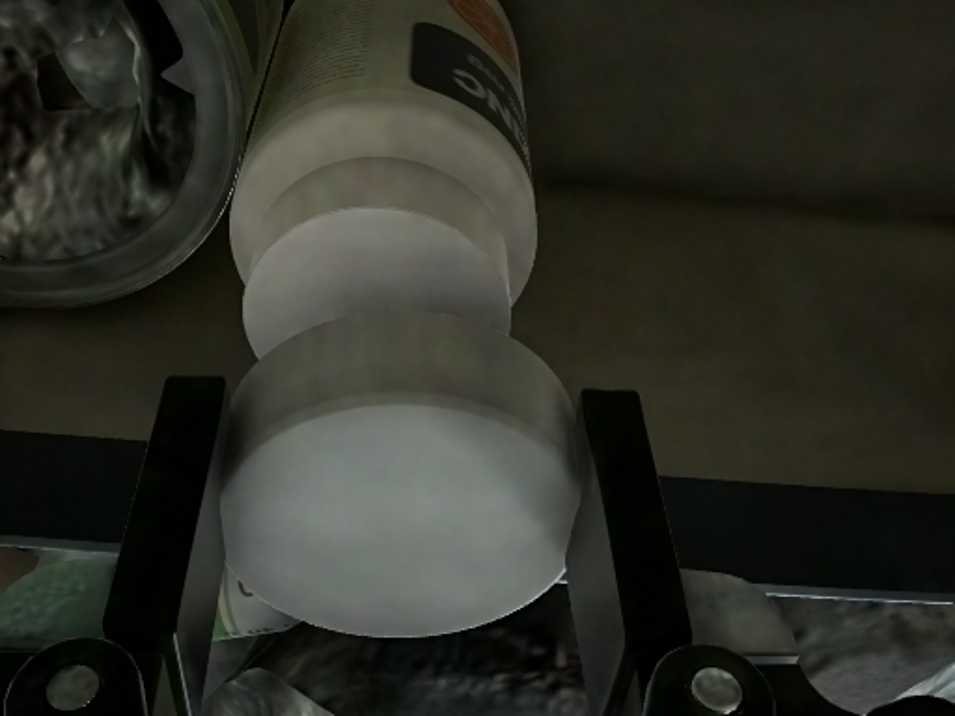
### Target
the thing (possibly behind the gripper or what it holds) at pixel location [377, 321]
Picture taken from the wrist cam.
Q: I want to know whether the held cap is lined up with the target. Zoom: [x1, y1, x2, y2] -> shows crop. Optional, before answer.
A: [10, 136, 590, 716]
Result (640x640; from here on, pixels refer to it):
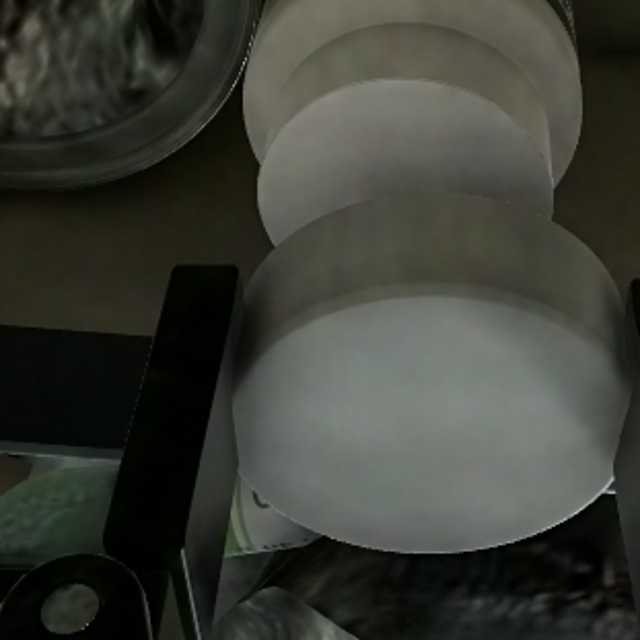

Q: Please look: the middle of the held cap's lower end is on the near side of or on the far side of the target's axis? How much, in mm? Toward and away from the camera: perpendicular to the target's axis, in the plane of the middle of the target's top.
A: 0.3 mm to the far side

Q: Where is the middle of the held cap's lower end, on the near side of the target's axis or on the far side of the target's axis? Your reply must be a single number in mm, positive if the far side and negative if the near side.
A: +0.3

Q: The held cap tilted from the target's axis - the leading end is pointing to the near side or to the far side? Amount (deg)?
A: 2° to the near side

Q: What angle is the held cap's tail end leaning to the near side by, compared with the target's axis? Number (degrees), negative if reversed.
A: -2
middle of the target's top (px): [406, 205]
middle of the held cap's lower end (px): [433, 338]
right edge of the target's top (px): [554, 214]
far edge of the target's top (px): [400, 314]
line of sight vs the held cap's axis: 46°
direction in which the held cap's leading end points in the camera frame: [-0.04, -0.67, 0.74]
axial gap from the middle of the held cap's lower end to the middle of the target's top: 26.0 mm
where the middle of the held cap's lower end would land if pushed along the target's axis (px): [439, 208]
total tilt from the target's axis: 3°
